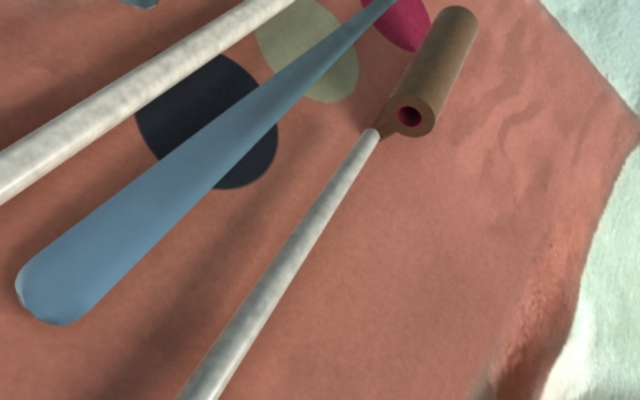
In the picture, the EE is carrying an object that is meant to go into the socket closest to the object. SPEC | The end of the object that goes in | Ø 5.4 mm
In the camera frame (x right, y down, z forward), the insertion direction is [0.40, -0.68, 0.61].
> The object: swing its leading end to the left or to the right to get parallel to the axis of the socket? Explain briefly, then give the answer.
Leading end at (372, 133)
50 mm back along its center line: (279, 273)
If it were straight, that would be at (290, 280)
The difference has a component of 12.2 px to the left
At about 4.79 px/mm, that's 12.2 / 4.79 = 2.5 mm
Its back end leans asin(2.5 / 50) = 3° that way, so its leading end points to the right
Answer: Left
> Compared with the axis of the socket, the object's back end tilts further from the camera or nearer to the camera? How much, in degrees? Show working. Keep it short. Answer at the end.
If it were straight, the object would be seen about 44° from end-on
It's seen about 44° from end-on
Its back end leans 44 - 44 = 0°
Answer: 0°
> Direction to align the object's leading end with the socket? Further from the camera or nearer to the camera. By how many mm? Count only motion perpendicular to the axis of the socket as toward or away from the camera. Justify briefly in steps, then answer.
Leading end at (372, 133), socket at (409, 116)
Gap along the axis ≈ 7.5 mm
Pushed straight in, it lands at (382, 116)
Its miss has a component of 12.6 px further from the camera
Scale that way ≈ 2.85 px/mm
Offset = 12.6 / 2.85 = 4.4 mm
Answer: Nearer, 4.4 mm
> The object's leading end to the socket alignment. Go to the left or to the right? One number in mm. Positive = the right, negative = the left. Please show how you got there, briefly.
Leading end at (372, 133), socket at (409, 116)
Gap along the axis ≈ 7.5 mm
Pushed straight in, it lands at (382, 116)
Its miss has a component of 23.7 px to the left
Scale that way ≈ 3.72 px/mm
Offset = 23.7 / 3.72 = 6.4 mm
Answer: 6.4
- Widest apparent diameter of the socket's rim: 25 px
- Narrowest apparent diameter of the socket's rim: 19 px
